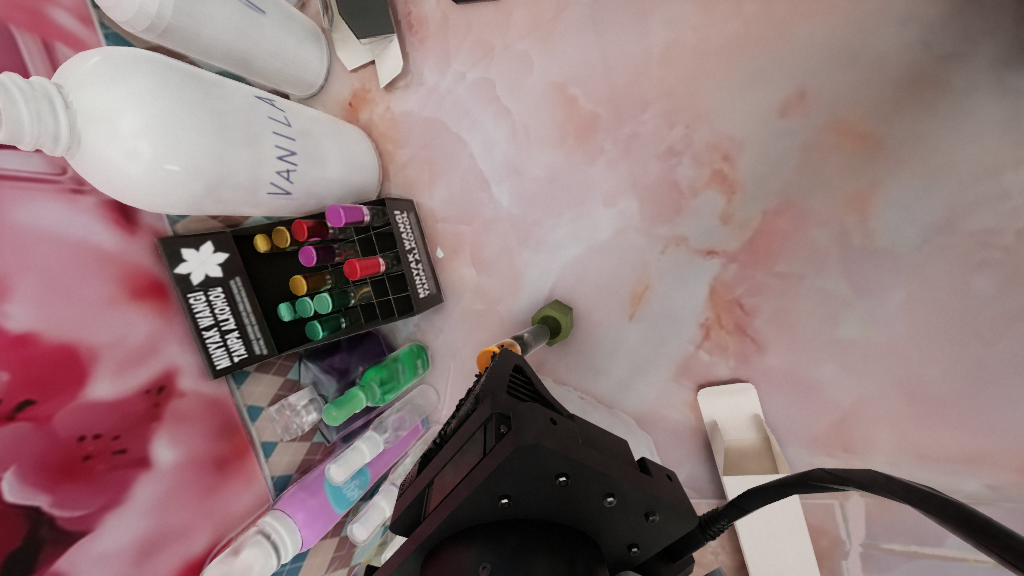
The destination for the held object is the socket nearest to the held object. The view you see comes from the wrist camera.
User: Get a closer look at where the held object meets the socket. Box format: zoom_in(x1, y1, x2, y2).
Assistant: zoom_in(500, 300, 600, 400)
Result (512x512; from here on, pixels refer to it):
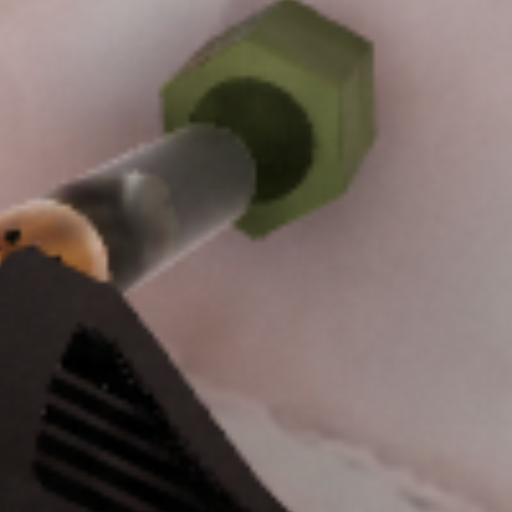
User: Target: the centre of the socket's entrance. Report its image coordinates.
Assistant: (250, 140)
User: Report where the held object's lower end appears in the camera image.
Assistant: (208, 174)
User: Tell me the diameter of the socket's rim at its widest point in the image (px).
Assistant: 133 px
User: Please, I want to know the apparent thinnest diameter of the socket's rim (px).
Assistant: 121 px
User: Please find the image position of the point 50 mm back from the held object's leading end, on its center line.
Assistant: (78, 246)
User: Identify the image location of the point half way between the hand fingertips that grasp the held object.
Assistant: (17, 323)
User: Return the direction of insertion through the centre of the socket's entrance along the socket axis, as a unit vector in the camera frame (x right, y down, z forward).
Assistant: [0.34, -0.18, 0.92]
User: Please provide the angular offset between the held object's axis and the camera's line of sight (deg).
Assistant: 22 degrees
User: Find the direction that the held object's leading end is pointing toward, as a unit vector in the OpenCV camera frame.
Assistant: [0.41, -0.06, 0.91]
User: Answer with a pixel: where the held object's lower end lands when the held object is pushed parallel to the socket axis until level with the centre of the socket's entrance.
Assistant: (214, 166)
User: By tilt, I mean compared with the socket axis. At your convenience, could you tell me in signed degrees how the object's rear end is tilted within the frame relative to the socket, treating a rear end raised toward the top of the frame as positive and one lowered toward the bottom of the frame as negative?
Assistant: +7°
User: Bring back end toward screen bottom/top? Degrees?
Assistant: Toward screen bottom, 7°
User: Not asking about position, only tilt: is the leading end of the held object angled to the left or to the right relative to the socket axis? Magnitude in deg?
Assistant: right, 5 degrees
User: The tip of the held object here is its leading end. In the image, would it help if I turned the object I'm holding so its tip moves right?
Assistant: No
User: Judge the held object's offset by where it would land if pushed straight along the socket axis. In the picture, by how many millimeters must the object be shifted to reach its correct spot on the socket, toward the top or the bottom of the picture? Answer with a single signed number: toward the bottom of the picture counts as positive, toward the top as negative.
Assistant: -5 mm
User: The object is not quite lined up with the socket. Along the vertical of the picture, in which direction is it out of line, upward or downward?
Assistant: Downward
